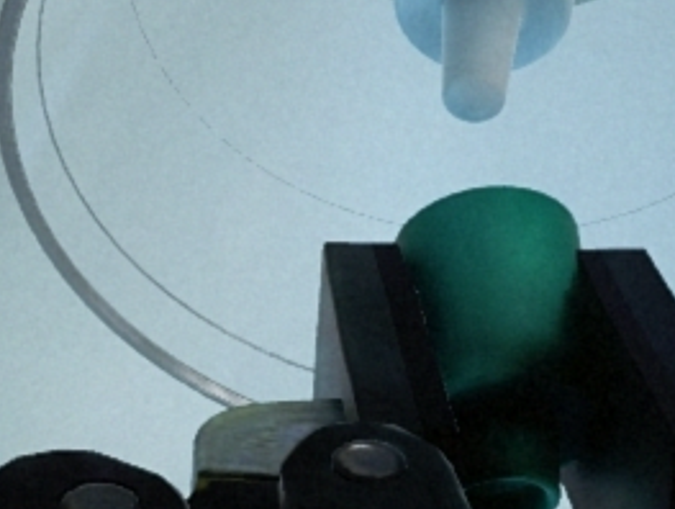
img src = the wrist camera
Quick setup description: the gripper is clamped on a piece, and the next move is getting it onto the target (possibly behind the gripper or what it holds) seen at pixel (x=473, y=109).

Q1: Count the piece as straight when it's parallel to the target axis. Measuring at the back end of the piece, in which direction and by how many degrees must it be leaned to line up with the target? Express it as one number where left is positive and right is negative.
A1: +6°
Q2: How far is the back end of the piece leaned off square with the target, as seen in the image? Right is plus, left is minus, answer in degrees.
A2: 6°
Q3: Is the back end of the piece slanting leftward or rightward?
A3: It slants rightward.
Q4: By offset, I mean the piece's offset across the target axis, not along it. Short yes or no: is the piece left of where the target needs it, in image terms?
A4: No
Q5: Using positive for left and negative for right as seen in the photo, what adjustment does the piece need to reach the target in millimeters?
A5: +1.8 mm
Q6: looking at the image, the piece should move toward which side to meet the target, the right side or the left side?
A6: the left side
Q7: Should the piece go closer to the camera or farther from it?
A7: Closer
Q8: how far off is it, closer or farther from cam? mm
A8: farther, 7.7 mm
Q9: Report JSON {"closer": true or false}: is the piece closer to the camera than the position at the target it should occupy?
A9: {"closer": false}
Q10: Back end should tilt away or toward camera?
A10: toward
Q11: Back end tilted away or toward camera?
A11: away
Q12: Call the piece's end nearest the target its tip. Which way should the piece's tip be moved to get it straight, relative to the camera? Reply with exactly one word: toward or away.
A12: away
